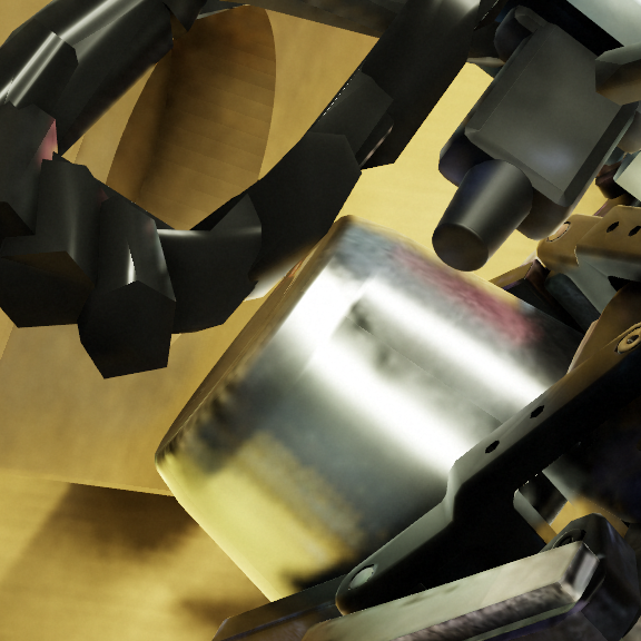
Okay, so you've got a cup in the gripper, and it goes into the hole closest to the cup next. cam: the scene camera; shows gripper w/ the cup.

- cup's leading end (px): [247, 335]
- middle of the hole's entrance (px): [187, 184]
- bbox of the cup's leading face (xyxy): [148, 209, 346, 461]
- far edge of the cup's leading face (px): [252, 314]
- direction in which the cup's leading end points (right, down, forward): [-0.78, -0.61, -0.14]
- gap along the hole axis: 14.3 mm
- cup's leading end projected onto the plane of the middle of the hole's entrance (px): [176, 308]

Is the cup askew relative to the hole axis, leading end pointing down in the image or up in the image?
up

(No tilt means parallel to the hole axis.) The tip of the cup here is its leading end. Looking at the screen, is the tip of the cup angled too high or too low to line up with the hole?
Too high

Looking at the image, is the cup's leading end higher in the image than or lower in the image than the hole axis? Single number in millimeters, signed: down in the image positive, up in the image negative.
21.1

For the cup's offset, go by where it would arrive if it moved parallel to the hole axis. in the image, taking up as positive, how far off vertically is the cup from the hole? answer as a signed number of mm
-21.1 mm

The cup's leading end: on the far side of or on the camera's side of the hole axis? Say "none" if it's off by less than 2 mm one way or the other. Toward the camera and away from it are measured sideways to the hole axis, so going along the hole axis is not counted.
far side

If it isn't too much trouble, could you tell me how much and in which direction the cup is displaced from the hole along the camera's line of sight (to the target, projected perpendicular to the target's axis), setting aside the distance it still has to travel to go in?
15.6 mm away from the camera

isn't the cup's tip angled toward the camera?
yes
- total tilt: 28°
